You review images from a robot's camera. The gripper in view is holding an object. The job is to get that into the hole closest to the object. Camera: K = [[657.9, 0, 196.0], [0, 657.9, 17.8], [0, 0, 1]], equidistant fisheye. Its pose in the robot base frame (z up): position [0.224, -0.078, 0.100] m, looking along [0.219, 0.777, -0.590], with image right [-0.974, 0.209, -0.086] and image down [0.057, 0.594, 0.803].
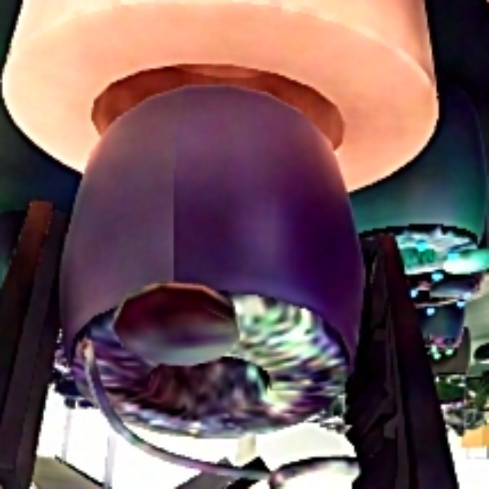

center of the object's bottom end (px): [213, 180]
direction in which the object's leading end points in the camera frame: [0.03, -0.49, 0.87]
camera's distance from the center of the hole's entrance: 13.7 cm
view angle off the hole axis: 64°
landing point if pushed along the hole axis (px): [217, 133]
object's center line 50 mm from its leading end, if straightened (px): [191, 432]

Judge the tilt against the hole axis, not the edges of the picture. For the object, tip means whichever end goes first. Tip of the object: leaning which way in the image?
Left

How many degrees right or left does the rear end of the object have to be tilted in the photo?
2° left.

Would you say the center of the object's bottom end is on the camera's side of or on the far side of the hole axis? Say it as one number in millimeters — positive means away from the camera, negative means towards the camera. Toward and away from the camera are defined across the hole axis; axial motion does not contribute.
0.6

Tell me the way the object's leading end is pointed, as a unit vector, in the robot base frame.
[0.13, 0.39, -0.91]

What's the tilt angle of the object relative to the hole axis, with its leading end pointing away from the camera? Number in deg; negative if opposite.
24

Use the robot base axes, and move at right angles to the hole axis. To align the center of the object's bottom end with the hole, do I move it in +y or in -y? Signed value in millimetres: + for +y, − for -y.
-0.6

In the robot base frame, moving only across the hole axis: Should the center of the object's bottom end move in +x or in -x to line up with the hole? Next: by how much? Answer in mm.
-x, 0.1 mm

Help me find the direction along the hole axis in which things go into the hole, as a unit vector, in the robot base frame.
[0.00, 0.00, -1.00]
